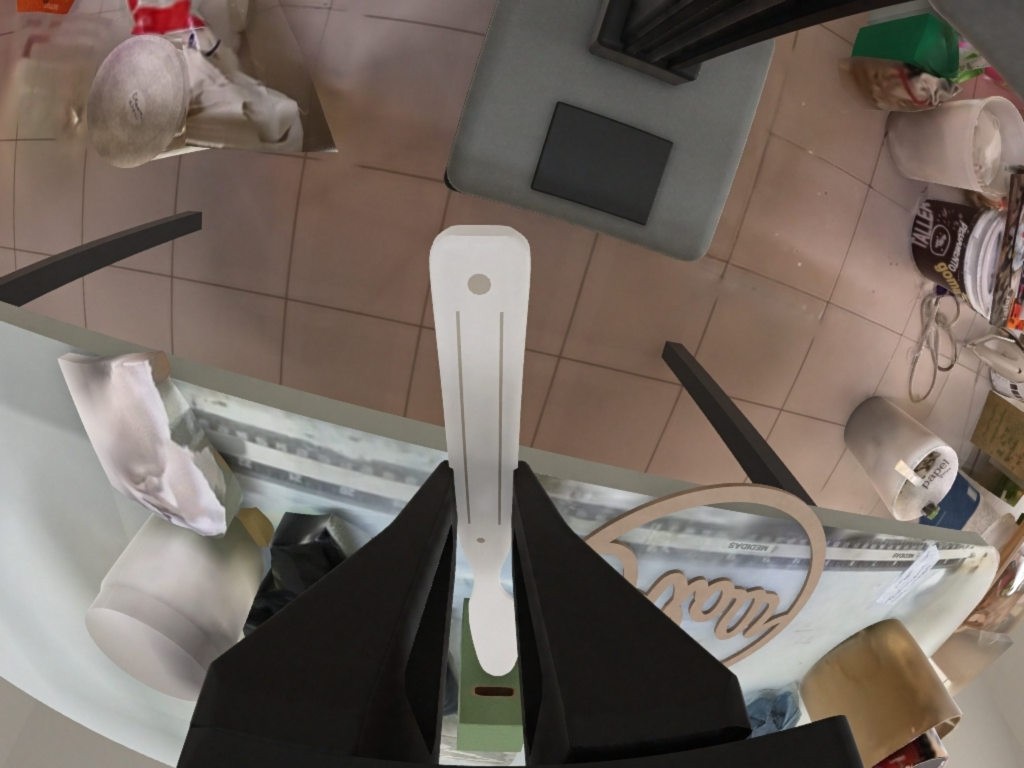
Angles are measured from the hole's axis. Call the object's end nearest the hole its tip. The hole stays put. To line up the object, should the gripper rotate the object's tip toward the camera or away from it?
Rotate the tip 14° toward the camera.
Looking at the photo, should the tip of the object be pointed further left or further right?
It should be pointed further left.
